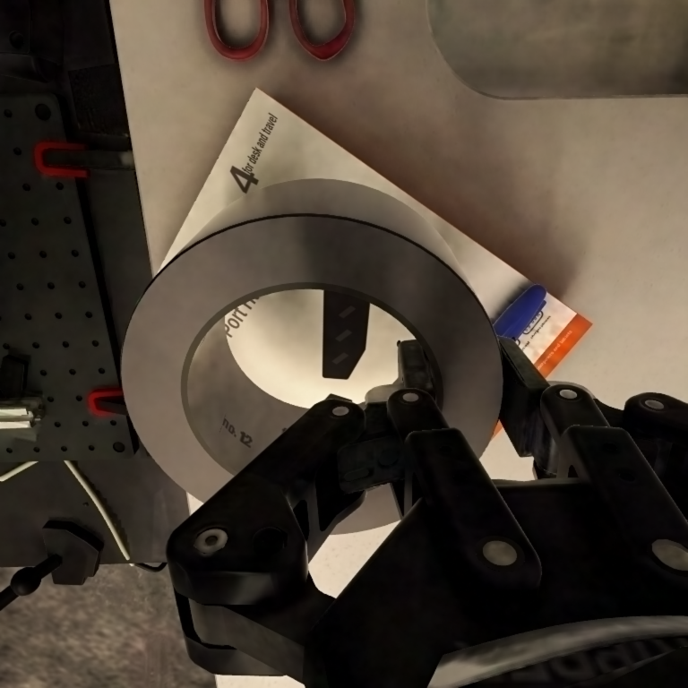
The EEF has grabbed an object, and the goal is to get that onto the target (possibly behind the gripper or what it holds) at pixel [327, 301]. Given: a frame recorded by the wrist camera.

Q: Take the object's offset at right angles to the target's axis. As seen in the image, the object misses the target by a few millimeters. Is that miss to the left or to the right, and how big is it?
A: To the left, 2 mm
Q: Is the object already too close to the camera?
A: Yes
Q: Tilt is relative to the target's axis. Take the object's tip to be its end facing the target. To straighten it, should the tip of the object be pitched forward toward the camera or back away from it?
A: The tip should be pitched back away from the camera.
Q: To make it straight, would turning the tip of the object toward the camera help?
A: No
